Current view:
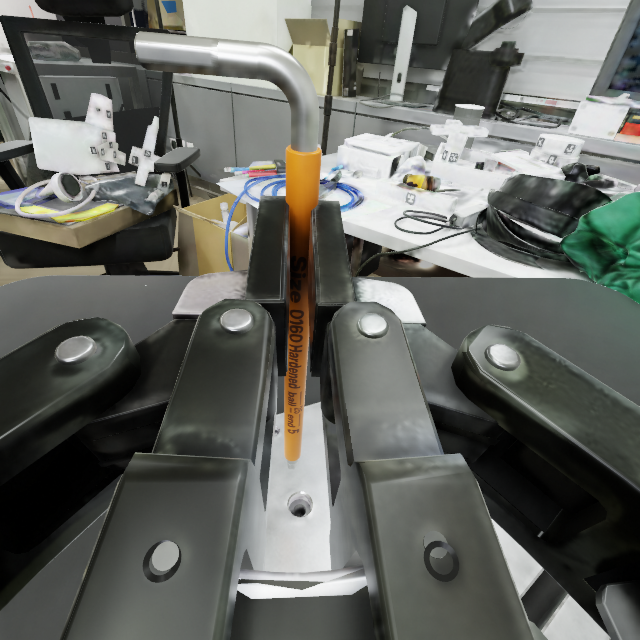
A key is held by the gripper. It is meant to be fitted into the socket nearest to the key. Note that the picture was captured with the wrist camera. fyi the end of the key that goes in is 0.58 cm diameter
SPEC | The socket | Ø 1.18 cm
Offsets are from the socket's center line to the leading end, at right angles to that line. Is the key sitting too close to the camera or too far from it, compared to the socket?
Too far

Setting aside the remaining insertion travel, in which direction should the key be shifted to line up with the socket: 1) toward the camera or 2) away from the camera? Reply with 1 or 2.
1

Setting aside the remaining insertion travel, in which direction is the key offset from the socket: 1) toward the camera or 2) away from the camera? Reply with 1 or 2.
2

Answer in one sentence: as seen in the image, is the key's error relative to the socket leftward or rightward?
Its error is leftward.

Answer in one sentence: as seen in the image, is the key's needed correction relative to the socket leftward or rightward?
Its needed correction is rightward.

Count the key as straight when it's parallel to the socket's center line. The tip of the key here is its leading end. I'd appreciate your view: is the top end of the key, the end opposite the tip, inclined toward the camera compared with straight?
Yes
